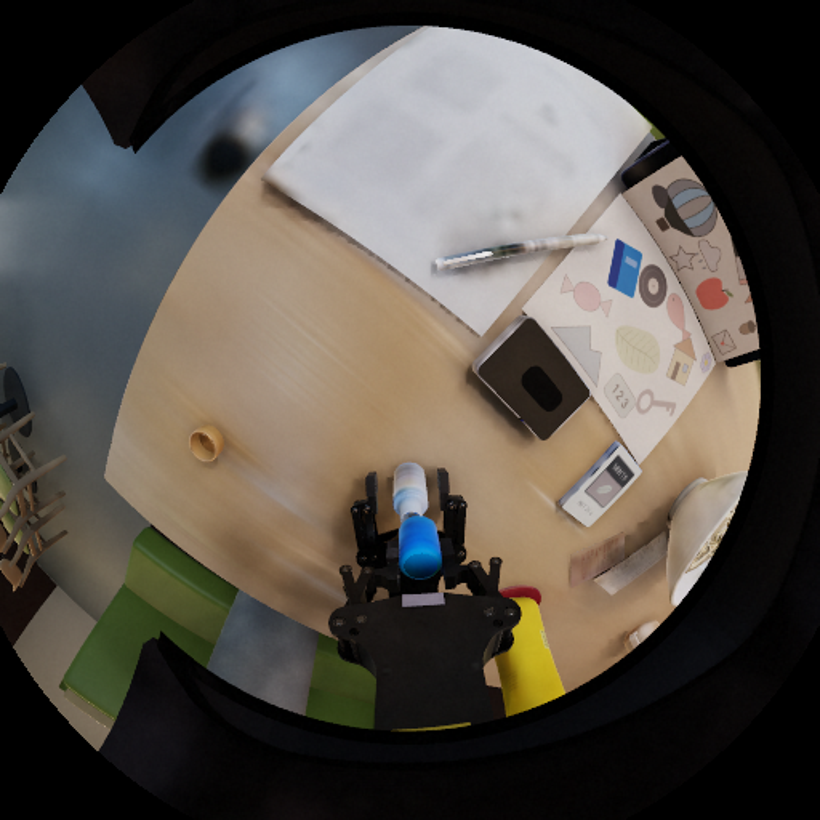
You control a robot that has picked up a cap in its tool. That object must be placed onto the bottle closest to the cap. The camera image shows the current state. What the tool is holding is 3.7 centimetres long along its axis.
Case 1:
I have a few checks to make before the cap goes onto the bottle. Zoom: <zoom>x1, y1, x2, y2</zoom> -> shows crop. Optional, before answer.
<zoom>330, 480, 500, 650</zoom>
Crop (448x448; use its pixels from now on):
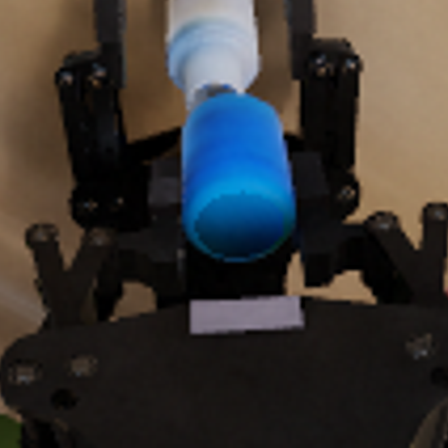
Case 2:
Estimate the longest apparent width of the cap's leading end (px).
99 px
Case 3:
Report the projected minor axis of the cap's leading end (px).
80 px
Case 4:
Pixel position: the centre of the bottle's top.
x=214, y=102
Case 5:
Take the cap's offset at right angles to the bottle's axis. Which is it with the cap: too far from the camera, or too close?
Too far from the camera, 4 mm.
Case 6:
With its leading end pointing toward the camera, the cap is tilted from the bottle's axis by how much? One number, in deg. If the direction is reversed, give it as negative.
-8
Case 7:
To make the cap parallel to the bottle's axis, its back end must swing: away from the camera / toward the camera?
away
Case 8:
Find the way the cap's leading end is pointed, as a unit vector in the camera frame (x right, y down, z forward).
[-0.02, -0.21, 0.98]
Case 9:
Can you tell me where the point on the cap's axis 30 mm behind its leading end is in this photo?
x=238, y=205
